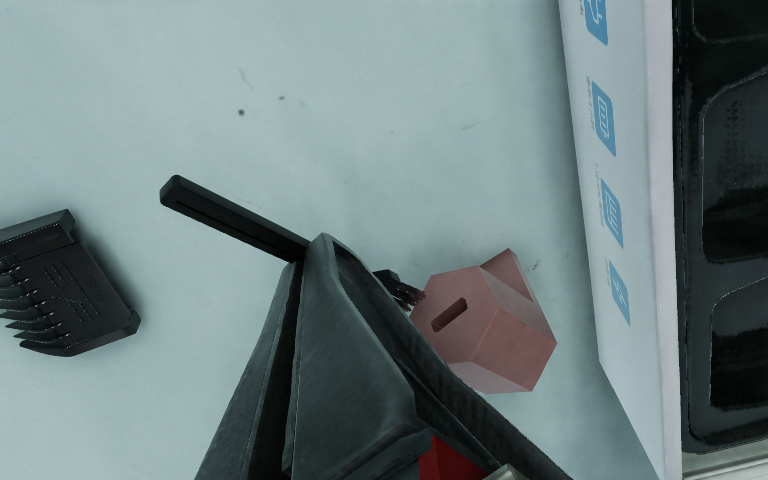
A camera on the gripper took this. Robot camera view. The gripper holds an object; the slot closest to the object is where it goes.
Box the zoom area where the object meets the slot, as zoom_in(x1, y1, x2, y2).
zoom_in(360, 230, 490, 360)
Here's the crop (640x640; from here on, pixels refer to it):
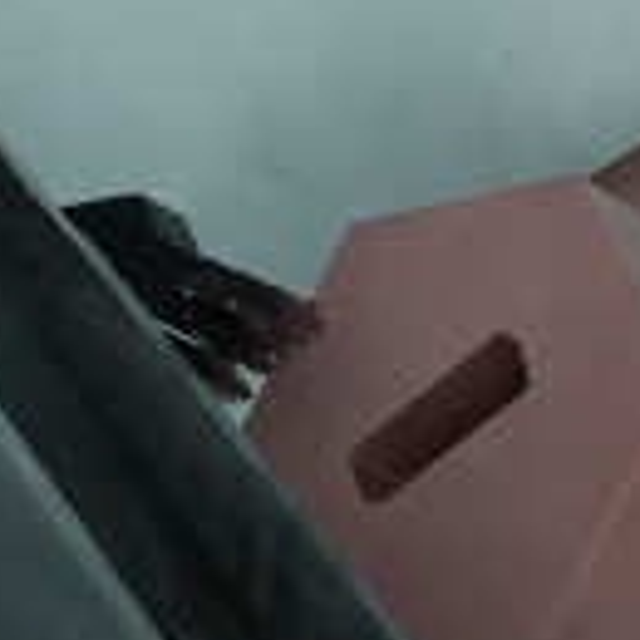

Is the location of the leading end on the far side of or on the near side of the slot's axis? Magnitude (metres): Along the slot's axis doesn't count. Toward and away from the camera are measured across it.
0.0086 m to the far side
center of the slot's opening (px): x=439, y=418
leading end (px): x=259, y=374
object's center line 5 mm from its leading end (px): x=205, y=347
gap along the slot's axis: 0.0057 m
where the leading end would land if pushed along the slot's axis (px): x=320, y=406
